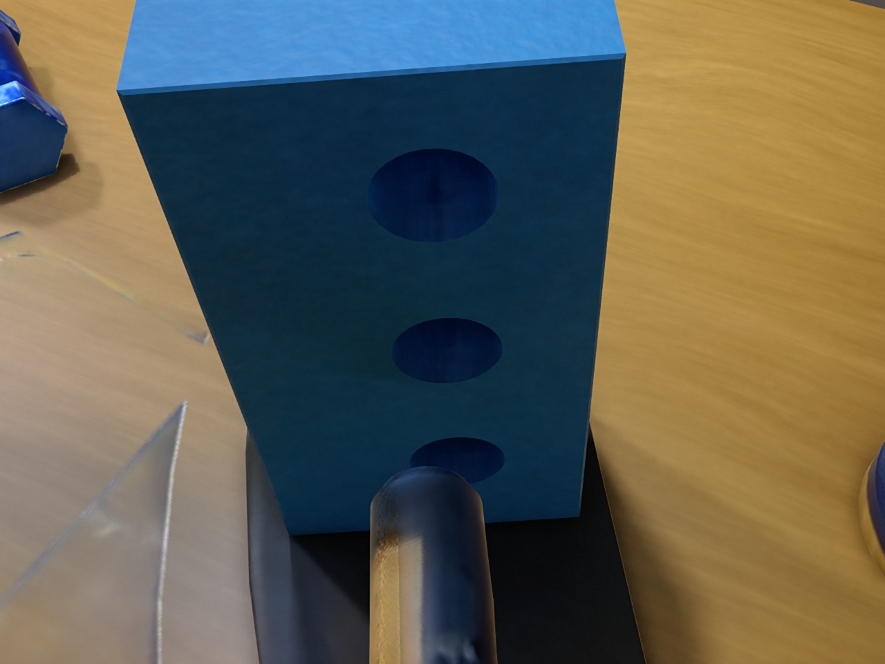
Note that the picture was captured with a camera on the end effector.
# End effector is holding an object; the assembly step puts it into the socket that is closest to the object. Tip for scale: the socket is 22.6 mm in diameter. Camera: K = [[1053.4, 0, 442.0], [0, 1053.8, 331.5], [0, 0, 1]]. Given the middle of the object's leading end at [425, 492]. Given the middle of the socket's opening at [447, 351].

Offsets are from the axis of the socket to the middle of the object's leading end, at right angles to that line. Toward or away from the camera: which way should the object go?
Toward the camera

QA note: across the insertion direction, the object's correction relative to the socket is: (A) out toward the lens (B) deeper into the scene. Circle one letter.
A

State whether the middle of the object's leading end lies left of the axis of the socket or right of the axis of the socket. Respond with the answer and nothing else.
Left

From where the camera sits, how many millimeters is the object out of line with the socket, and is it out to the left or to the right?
5.4 mm, to the left

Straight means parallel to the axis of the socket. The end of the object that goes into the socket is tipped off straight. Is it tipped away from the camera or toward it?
away

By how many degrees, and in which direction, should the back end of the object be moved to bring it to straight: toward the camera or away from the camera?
10°, away from the camera

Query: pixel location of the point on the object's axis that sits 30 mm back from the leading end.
[431, 635]

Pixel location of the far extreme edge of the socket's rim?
[447, 383]

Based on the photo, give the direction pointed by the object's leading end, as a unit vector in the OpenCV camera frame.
[-0.04, -0.69, 0.73]

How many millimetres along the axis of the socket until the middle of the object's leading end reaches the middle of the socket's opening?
30.0 mm

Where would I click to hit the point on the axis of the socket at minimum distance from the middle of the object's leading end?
[454, 482]

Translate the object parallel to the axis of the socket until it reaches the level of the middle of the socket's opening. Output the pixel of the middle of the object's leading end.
[421, 361]
